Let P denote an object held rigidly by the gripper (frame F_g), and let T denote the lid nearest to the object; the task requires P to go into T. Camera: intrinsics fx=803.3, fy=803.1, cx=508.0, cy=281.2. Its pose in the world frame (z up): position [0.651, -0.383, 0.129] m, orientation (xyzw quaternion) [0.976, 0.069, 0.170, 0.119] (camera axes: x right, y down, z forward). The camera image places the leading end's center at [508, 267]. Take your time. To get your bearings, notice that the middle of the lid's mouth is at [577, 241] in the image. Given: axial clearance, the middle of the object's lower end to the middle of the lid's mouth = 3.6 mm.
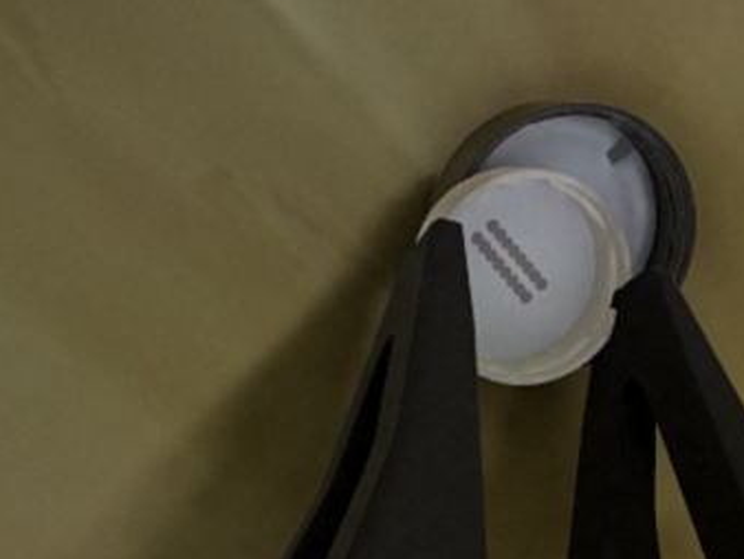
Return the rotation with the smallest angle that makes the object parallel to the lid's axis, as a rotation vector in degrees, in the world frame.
[5, 1, 0]

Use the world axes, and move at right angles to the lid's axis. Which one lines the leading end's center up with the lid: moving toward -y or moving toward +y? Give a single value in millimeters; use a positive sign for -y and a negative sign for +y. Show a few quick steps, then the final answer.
Move to the right ≈ 12.8 mm, along [0.98, 0.18, 0.00]
Move toward the bottom of the picture ≈ -2.3 mm, along [0.18, -0.98, 0.00]
y: 12.8 × 0.18 + -2.3 × -0.98 = 4.6 mm
Answer: -4.6

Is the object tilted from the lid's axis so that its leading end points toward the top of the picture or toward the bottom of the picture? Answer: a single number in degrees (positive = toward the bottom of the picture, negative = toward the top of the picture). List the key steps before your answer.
Leading end at [508, 267]
10 mm back along its center line: [530, 278]
If it were straight, that would be at [530, 284]
The difference has a component of 5.7 px toward the top of the picture
At about 6.9 px/mm, that's 5.7 / 6.9 = 0.8 mm
Its back end leans asin(0.8 / 10) = 5° that way, so its leading end points toward the bottom of the picture
Answer: 5

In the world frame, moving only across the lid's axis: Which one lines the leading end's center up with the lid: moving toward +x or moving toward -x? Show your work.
Move to the right ≈ 12.8 mm, along [0.98, 0.18, 0.00]
Move toward the bottom of the picture ≈ -2.3 mm, along [0.18, -0.98, 0.00]
x: 12.8 × 0.98 + -2.3 × 0.18 = 12.1 mm
Answer: +x

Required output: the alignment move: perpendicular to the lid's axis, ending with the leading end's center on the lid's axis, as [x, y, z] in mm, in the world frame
[12.2, 4.6, 0.0]

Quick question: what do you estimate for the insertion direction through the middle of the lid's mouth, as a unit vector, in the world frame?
[0.00, 0.00, -1.00]

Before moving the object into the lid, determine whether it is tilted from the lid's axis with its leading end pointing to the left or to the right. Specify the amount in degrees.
0°

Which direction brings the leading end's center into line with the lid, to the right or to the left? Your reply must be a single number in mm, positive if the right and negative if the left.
12.8

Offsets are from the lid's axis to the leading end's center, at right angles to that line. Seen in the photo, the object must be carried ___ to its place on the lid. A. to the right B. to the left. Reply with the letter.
A

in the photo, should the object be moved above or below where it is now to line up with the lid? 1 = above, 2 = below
1
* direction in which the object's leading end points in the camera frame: [-0.32, -0.18, 0.93]
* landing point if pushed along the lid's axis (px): [500, 261]
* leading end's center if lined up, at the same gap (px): [586, 246]
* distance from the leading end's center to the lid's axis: 13.0 mm
